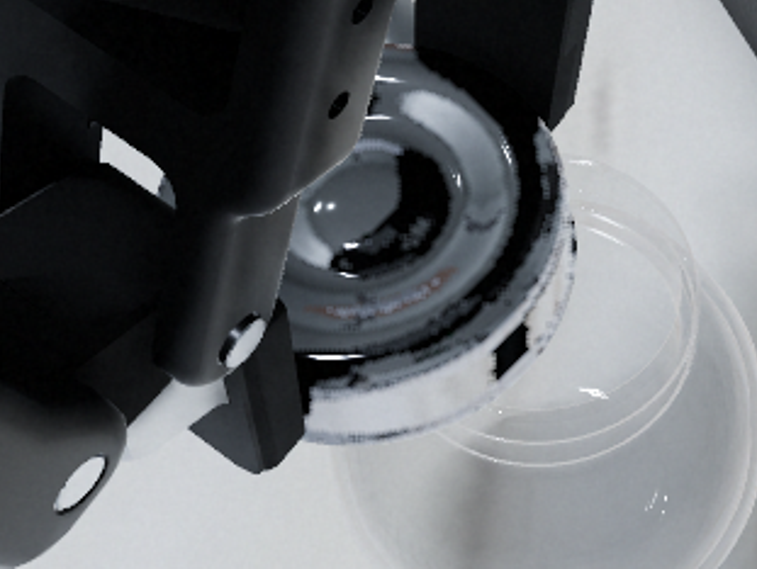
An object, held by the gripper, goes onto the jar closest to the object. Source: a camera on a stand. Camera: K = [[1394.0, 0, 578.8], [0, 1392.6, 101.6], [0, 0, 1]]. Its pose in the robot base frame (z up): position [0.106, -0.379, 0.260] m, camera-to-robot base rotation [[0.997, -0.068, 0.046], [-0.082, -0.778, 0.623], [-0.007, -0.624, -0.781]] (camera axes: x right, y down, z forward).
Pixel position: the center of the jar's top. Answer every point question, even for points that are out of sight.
(538, 275)

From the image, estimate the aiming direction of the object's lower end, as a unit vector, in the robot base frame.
[0.01, 0.01, -1.00]

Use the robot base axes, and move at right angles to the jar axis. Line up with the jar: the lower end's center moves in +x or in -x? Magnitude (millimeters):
21.4 mm +x

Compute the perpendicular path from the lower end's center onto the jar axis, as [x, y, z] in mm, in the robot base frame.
[21.4, 11.3, 0.0]

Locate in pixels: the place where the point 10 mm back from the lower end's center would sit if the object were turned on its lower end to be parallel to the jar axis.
(363, 214)

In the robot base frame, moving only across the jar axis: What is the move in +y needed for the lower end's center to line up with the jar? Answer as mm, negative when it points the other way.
11.3

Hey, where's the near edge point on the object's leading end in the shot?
(390, 445)

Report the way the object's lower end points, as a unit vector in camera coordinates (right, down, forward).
[0.02, 0.62, 0.79]

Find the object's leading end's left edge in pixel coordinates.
(167, 288)

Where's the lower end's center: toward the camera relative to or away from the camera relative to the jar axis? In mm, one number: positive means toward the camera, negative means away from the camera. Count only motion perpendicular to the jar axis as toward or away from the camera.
9.4

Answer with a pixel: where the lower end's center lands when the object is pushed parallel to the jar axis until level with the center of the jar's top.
(395, 353)

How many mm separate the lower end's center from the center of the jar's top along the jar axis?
26.0 mm

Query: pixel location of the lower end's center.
(373, 257)

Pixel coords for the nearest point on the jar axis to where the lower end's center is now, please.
(533, 175)

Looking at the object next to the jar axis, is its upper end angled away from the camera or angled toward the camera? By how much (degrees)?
1° toward

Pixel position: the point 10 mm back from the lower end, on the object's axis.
(362, 214)
